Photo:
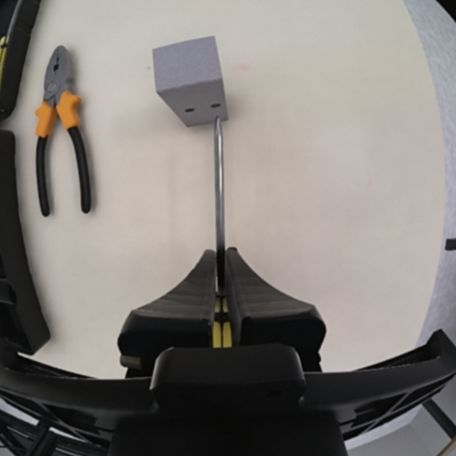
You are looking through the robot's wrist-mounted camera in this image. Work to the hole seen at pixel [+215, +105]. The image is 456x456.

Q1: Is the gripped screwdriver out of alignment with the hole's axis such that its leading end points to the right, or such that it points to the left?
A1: right

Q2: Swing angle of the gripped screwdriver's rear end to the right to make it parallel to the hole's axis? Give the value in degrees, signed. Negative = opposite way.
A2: 7

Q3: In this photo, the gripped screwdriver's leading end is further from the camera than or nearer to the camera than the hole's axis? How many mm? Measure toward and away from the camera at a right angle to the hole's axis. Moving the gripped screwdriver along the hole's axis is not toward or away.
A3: 9.3 mm nearer

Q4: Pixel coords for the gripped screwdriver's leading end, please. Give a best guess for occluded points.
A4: x=217, y=116

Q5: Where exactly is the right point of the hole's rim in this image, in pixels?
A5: x=221, y=104

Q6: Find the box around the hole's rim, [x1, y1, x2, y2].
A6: [210, 103, 221, 107]

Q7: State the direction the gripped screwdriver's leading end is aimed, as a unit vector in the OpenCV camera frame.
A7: [-0.02, -0.99, -0.13]

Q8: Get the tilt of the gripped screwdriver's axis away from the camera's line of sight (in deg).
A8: 72

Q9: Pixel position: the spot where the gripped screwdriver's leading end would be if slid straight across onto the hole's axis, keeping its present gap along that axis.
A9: x=218, y=121

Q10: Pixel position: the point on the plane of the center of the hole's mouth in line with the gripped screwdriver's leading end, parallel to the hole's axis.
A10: x=215, y=99
